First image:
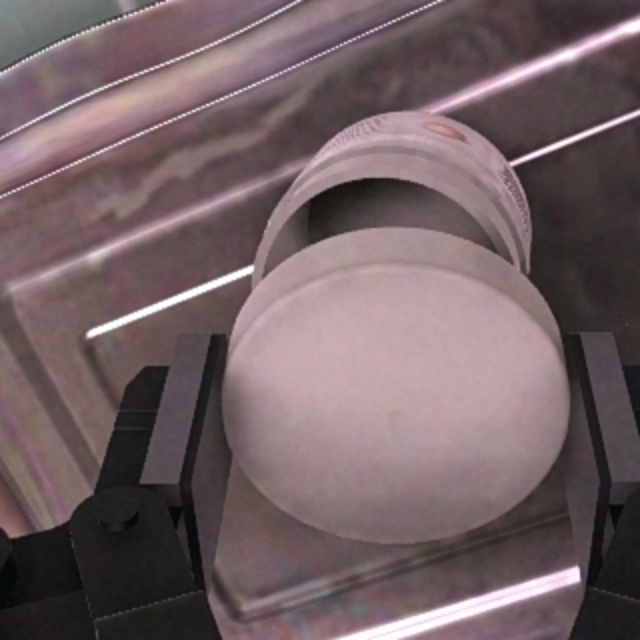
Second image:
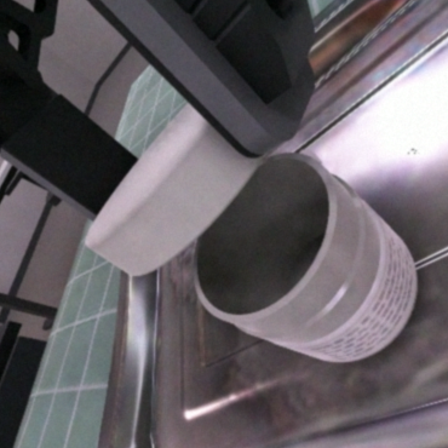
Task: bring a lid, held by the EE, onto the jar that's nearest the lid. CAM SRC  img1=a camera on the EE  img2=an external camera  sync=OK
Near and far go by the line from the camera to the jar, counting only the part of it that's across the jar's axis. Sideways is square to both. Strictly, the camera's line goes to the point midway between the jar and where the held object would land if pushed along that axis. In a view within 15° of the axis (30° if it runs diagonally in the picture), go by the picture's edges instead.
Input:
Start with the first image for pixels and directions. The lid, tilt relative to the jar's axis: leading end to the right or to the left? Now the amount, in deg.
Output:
left, 10°

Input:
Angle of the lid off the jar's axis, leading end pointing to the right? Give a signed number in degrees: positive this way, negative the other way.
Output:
-10

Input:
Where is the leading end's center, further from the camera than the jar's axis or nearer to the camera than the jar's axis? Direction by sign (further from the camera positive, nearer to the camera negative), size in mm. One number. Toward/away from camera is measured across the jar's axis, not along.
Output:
5

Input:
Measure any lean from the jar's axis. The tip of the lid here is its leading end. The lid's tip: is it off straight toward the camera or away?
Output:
Toward, by 11°.

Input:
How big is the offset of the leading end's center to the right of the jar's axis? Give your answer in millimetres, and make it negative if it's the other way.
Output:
6

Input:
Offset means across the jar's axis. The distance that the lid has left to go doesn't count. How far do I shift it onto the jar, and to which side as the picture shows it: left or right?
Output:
6 mm to the left
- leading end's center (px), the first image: (396, 374)
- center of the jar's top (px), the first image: (384, 300)
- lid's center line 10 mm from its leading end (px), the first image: (396, 412)
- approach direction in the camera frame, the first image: [0.10, -0.40, 0.91]
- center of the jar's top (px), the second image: (253, 231)
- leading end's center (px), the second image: (198, 181)
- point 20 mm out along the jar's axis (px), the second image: (193, 193)
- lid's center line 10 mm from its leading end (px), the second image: (165, 152)
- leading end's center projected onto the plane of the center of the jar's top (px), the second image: (245, 212)
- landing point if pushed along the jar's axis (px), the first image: (408, 336)

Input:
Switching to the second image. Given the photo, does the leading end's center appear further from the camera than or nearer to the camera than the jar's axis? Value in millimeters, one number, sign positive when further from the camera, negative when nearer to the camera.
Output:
7

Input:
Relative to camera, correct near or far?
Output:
Near
